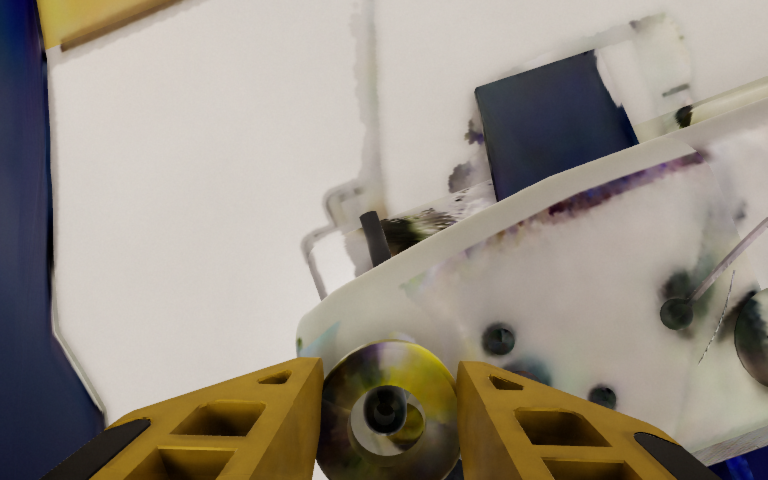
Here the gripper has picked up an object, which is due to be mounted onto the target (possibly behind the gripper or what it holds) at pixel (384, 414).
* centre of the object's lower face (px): [386, 415]
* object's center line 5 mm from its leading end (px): [385, 424]
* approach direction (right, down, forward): [0.04, 0.03, 1.00]
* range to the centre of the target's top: 11.0 cm
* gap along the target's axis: 4.8 mm
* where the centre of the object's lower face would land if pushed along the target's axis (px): [387, 408]
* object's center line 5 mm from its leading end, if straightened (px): [385, 424]
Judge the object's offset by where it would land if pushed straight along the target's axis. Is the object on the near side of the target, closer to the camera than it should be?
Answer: Yes
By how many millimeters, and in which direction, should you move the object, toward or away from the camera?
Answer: 1.6 mm away from the camera
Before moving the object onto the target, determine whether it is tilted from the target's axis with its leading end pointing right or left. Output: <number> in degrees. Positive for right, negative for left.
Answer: -1
